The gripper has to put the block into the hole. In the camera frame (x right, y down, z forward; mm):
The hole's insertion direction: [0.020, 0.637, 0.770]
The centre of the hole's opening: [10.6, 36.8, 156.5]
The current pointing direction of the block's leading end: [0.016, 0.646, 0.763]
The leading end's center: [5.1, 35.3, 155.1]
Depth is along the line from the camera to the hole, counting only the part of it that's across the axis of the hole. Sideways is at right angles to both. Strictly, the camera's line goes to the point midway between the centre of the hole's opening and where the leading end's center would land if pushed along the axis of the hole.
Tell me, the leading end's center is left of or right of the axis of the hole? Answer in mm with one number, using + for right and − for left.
-5
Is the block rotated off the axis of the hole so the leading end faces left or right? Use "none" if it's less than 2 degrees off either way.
none
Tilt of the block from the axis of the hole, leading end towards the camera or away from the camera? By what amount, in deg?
1 degree towards
